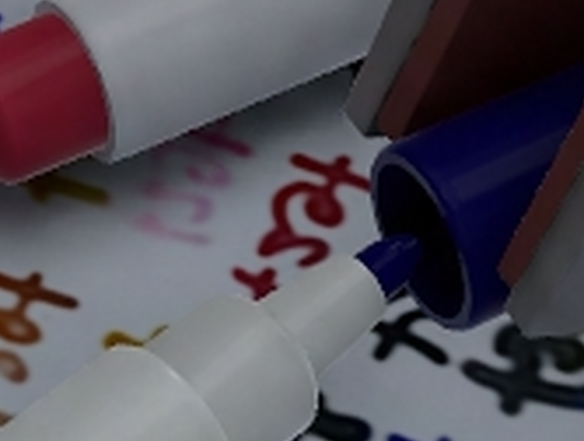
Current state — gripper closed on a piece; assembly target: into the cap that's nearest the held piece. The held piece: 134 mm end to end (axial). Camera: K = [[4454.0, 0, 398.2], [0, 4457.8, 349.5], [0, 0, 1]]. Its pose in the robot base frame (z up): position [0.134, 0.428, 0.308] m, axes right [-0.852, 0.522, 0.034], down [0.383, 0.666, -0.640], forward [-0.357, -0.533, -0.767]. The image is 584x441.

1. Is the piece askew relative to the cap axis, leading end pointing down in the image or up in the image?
up
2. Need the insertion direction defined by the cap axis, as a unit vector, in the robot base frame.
[-1.00, 0.00, 0.01]
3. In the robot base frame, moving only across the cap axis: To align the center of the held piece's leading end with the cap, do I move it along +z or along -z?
-z
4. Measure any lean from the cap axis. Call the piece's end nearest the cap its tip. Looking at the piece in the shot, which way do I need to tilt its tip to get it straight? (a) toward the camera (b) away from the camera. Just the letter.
a
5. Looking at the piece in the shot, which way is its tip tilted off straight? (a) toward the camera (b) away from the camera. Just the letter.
b
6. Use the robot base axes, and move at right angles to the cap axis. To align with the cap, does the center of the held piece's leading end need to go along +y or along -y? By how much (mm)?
1 mm -y
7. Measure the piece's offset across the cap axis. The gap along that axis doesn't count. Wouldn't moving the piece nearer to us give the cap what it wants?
No
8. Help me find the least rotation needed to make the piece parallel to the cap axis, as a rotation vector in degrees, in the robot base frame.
[0, -2, -13]
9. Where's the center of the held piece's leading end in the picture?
[420, 240]
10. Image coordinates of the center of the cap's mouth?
[419, 241]
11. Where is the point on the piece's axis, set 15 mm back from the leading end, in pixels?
[285, 342]
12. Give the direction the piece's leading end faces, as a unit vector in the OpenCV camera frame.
[0.72, -0.55, 0.43]
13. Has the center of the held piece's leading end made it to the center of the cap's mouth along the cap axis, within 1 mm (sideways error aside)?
yes
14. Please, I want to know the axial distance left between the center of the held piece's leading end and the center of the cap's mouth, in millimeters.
0
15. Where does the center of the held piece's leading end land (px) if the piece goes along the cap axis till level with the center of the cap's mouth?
[424, 238]
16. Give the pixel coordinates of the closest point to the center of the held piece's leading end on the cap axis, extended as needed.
[416, 243]
